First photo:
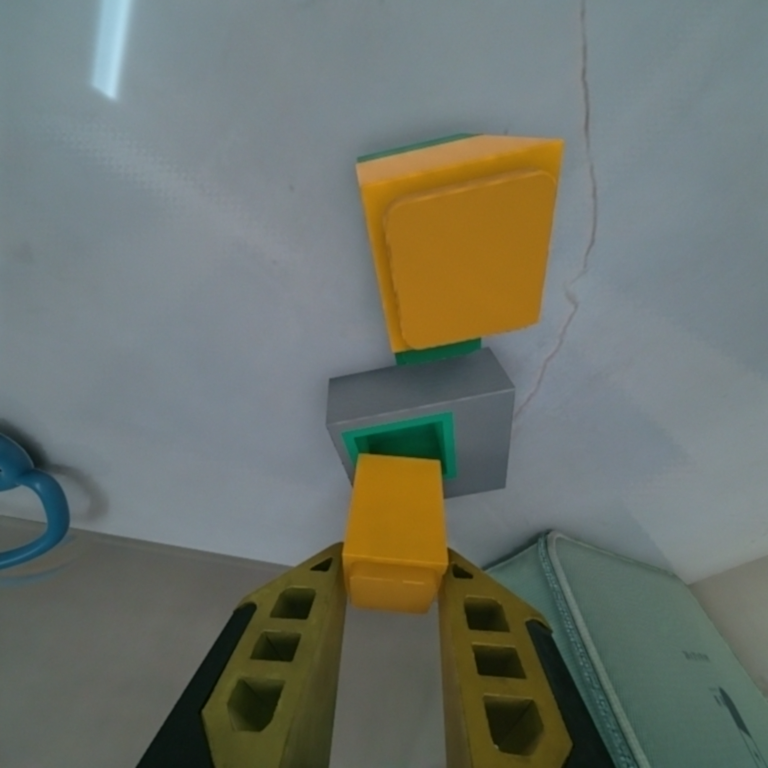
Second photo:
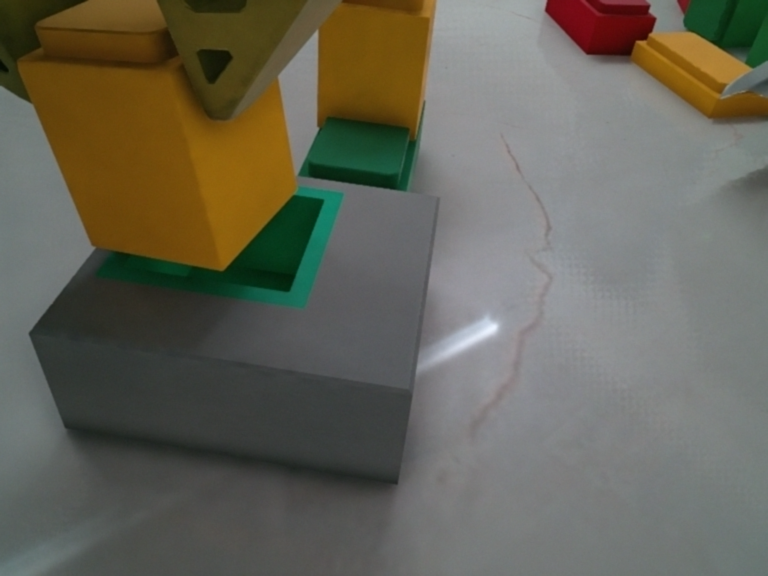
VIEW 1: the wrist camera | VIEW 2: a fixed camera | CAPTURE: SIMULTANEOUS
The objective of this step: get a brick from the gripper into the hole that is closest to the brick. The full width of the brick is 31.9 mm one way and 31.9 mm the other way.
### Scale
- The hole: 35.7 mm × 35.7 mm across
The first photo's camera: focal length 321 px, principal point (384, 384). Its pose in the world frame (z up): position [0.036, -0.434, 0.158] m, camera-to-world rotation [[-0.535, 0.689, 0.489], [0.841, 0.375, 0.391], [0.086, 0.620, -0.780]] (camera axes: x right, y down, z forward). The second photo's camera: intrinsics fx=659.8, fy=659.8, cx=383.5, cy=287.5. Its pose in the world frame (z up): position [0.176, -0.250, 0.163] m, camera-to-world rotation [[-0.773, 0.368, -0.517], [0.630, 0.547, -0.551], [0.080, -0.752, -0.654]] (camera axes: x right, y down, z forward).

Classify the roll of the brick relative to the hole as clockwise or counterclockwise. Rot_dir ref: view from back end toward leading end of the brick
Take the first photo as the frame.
Clockwise

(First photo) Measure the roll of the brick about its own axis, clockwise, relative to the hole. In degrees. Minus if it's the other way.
13

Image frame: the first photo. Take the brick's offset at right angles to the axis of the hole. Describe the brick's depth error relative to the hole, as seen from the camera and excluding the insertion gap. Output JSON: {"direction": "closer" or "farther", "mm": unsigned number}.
{"direction": "farther", "mm": 6.2}

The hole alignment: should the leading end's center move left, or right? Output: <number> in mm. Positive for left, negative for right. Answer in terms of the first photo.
-4.6

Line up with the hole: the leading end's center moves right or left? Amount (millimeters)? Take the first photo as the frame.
Right, 4.6 mm

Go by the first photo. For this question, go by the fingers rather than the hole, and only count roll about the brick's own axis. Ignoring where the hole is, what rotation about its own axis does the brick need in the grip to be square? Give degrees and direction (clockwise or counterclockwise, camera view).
5° counterclockwise

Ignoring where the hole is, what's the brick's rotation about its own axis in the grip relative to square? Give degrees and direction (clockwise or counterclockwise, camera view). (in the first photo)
5° clockwise

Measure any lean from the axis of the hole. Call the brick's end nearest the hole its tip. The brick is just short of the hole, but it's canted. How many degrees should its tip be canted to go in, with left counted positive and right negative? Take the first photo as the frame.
+9°

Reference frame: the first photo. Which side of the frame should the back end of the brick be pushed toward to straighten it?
Right

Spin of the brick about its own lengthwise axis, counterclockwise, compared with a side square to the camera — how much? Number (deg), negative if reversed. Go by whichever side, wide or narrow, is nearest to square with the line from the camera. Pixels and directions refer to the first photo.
-2
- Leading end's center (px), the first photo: (396, 480)
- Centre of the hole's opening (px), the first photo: (403, 457)
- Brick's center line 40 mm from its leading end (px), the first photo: (391, 586)
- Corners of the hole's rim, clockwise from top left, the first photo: (353, 437), (442, 420), (447, 474), (371, 487)
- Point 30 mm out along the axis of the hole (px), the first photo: (415, 524)
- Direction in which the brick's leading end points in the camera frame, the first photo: [0.07, -0.62, 0.78]
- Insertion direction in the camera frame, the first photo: [-0.09, -0.62, 0.78]
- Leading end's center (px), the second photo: (199, 216)
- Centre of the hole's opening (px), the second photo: (232, 230)
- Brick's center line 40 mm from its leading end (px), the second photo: (144, 25)
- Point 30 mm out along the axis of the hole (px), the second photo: (221, 107)
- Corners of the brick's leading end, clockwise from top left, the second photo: (90, 246), (180, 173), (298, 189), (222, 271)
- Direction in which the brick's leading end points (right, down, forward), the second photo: [0.07, 0.78, 0.62]
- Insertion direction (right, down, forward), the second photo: [-0.08, 0.75, 0.65]
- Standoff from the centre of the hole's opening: 6.8 mm
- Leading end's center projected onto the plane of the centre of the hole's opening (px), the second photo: (202, 242)
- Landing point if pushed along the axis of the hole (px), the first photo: (394, 467)

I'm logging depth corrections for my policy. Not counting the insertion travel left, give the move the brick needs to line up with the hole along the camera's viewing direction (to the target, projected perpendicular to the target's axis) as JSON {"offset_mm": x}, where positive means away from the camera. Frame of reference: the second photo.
{"offset_mm": 3.6}
